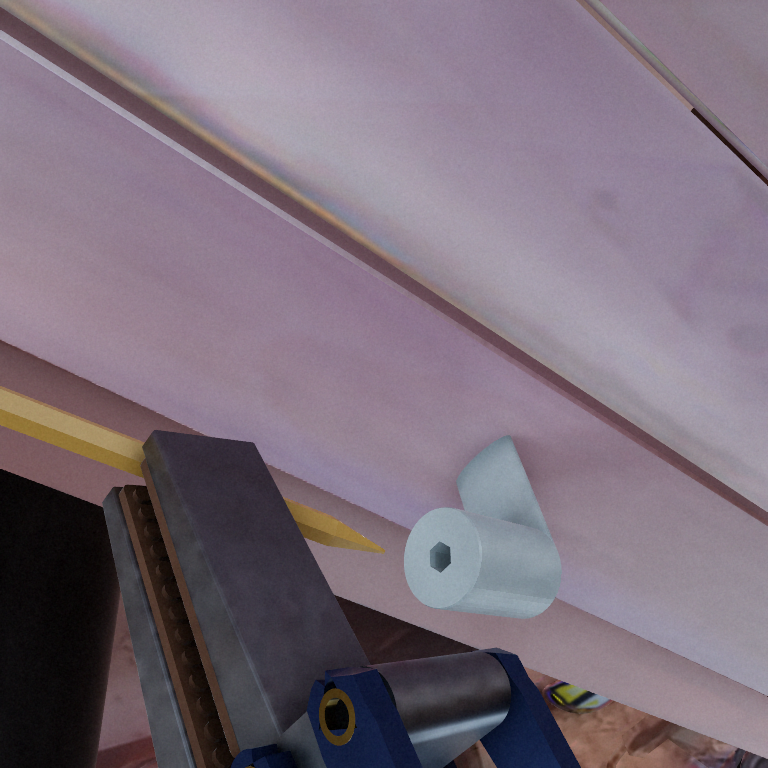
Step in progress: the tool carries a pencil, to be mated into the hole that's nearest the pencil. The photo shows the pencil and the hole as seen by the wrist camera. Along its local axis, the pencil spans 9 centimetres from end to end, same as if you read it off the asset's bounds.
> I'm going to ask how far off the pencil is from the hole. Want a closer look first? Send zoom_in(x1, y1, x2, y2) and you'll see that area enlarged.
zoom_in(280, 460, 540, 720)
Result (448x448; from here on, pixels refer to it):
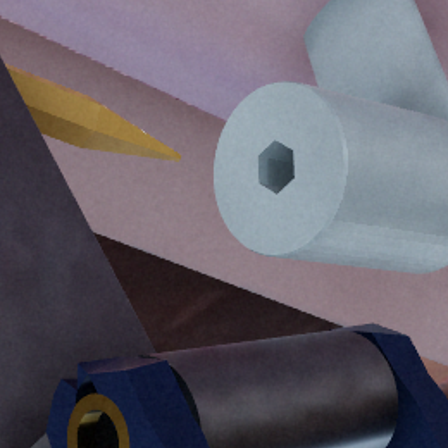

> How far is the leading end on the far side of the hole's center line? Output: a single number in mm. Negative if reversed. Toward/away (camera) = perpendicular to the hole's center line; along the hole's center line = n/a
-3.9

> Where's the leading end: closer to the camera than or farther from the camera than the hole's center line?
closer

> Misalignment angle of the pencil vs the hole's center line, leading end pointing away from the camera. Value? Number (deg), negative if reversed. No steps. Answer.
-12.6

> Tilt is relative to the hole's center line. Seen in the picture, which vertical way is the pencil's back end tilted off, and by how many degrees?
Up, 9.0°

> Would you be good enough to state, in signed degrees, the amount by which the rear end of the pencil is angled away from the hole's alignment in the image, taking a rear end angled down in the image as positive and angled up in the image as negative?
-9.0°

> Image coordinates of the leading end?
(178,157)

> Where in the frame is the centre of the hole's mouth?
(275,166)

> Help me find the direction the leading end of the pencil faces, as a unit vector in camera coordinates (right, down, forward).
[0.79, 0.40, 0.46]

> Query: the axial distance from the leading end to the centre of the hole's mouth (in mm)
22.7 mm

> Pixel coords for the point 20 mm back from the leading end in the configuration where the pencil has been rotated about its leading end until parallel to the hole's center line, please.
(56,136)

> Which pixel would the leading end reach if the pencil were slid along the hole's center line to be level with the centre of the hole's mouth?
(296,178)
